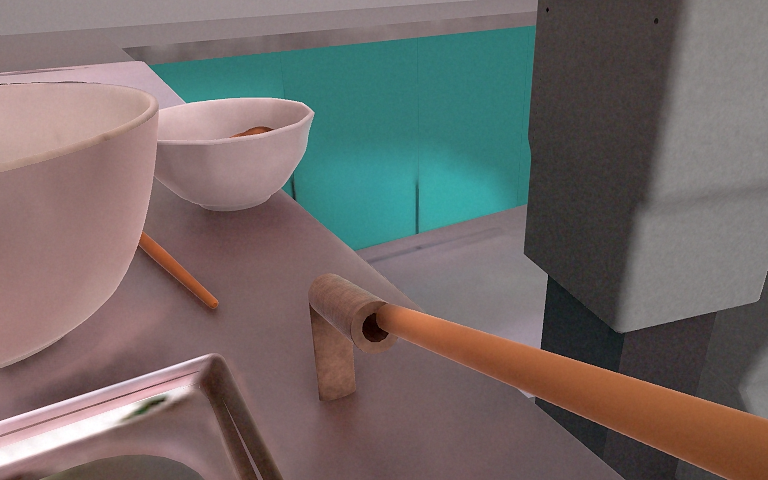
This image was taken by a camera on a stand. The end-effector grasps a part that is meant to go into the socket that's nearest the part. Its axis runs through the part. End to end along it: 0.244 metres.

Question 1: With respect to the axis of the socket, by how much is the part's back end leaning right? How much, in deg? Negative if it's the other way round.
+1
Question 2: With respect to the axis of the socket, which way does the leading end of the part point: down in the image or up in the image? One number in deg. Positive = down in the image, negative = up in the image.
+5
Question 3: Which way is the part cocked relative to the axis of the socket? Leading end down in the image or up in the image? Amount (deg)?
down, 5°
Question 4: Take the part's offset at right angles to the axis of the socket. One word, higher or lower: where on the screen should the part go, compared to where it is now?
lower
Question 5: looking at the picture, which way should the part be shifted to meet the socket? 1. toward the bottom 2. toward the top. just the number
1
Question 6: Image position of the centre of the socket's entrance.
(376, 327)
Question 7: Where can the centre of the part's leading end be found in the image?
(387, 316)
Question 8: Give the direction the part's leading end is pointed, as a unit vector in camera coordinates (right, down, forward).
[-0.36, -0.01, 0.93]
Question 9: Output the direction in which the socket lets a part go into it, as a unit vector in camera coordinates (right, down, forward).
[-0.35, -0.09, 0.93]
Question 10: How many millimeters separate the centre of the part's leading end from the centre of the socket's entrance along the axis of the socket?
1.3 mm
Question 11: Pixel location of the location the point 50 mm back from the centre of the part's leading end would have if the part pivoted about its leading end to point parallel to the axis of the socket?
(489, 379)
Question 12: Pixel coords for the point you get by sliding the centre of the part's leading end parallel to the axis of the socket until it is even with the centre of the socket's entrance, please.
(385, 315)
